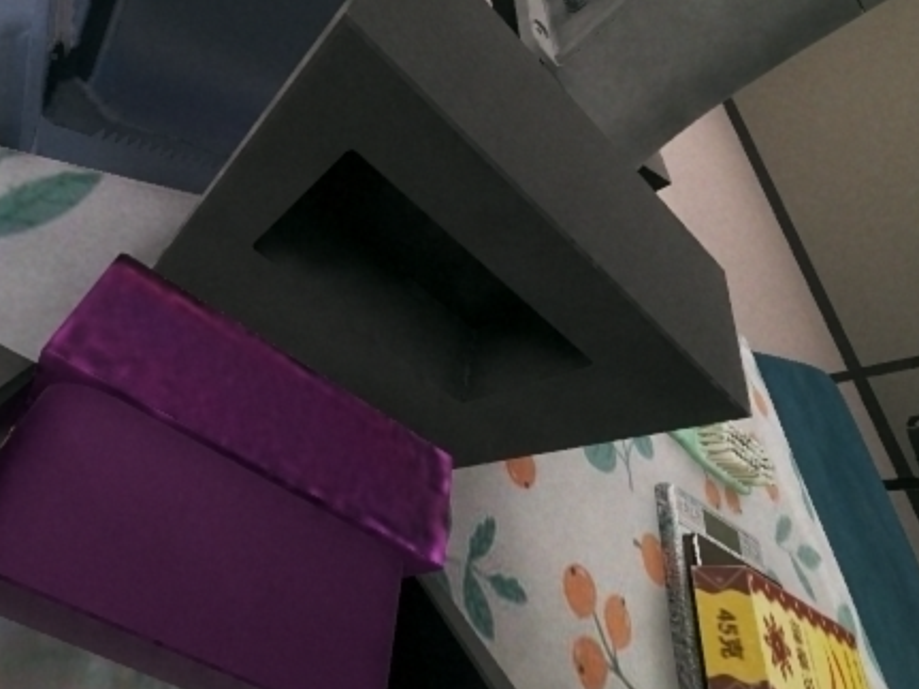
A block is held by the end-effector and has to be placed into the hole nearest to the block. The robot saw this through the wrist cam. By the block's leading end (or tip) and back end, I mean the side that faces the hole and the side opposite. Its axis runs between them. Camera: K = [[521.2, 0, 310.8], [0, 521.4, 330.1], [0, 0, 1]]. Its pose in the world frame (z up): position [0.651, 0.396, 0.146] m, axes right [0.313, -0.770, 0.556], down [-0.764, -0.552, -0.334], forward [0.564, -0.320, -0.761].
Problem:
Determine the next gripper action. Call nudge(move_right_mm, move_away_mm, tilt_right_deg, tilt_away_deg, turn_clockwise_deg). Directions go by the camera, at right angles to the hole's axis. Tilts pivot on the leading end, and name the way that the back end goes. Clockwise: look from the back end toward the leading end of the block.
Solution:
nudge(22.8, -0.2, -3, 7, 4)

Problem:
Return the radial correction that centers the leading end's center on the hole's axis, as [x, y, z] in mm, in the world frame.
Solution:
[0.0, -20.0, 10.9]

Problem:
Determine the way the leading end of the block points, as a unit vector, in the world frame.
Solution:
[0.99, -0.01, -0.13]

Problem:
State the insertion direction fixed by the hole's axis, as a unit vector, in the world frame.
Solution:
[1.00, 0.00, 0.00]

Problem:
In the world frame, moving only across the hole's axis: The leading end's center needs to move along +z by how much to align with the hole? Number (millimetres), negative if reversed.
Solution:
11

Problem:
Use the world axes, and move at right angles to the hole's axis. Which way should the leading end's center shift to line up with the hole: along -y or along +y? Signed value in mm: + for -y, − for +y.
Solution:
20

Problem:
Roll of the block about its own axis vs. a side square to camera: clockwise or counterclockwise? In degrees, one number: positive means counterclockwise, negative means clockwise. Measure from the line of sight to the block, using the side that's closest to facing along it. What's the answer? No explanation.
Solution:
-17
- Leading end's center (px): [258, 402]
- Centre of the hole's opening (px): [418, 303]
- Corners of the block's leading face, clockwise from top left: [121, 248], [456, 458], [348, 503], [74, 350]
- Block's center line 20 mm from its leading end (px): [217, 506]
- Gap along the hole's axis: 34 mm
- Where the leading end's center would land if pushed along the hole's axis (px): [317, 269]
